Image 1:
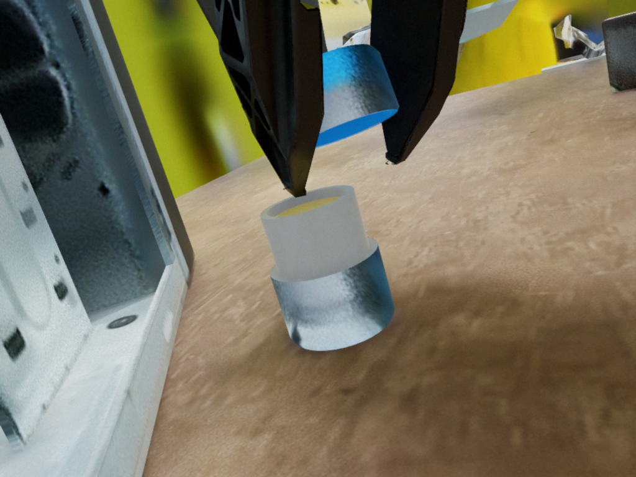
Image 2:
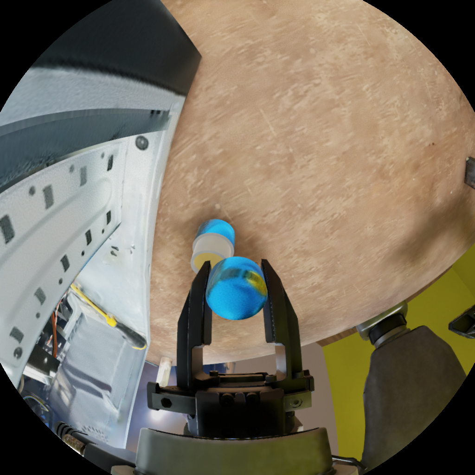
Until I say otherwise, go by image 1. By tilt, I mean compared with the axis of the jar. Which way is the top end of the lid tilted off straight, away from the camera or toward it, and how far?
Away from the camera, 15 degrees
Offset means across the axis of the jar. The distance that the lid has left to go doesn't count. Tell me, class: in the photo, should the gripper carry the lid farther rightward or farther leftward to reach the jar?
It should carry it farther leftward.
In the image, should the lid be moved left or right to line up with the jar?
Left
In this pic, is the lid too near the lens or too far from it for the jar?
Too far
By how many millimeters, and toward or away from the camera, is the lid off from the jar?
10.2 mm away from the camera.
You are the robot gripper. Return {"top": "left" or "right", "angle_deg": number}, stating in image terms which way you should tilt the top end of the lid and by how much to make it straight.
{"top": "right", "angle_deg": 4}
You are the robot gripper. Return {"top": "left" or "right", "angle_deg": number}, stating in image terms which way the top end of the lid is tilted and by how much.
{"top": "left", "angle_deg": 4}
